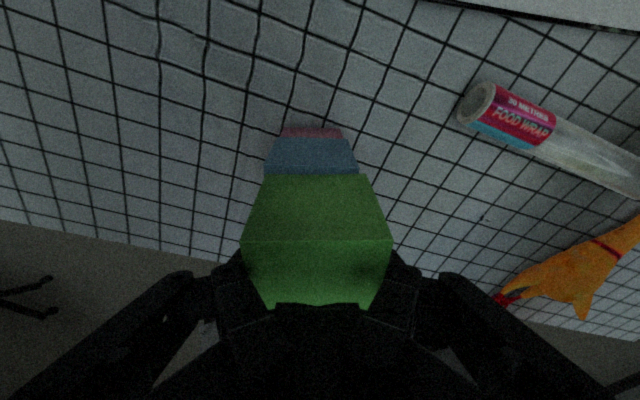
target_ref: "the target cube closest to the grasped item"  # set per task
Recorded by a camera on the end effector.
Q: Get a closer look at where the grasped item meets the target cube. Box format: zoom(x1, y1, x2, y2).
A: zoom(200, 130, 390, 320)
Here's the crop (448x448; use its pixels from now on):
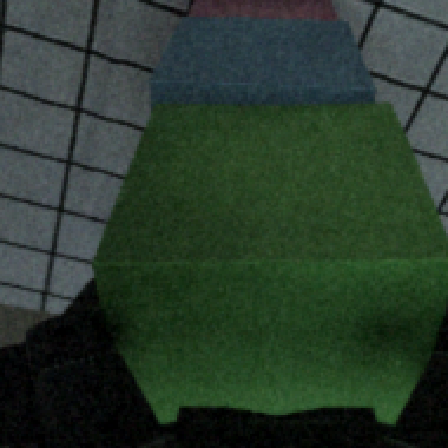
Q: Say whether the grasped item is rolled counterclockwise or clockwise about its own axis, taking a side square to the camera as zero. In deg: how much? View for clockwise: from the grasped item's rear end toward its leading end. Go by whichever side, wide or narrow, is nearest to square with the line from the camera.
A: clockwise, 1 degree
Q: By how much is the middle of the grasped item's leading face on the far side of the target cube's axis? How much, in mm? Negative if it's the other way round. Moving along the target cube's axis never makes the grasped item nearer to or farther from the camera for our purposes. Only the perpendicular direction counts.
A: 3
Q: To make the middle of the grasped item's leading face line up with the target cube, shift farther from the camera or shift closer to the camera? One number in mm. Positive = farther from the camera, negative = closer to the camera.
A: -3
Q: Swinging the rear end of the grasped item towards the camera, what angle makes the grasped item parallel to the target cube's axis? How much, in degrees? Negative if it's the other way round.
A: 1
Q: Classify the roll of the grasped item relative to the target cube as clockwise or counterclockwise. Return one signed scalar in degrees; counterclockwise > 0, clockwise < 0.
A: 2
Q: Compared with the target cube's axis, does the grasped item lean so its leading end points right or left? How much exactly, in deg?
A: 0 degrees
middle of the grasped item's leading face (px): (274, 194)
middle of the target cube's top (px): (260, 183)
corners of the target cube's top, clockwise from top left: (144, 80), (378, 88), (352, 265), (162, 261)
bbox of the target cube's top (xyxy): [144, 80, 378, 265]
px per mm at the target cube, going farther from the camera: 2.5
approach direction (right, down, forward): [-0.02, -0.52, 0.85]
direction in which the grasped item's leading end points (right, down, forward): [-0.02, -0.54, 0.84]
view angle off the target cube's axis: 33 degrees
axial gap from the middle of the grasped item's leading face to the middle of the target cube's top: 2 mm
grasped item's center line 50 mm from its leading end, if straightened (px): (274, 303)
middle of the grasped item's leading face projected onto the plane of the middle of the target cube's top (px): (273, 191)
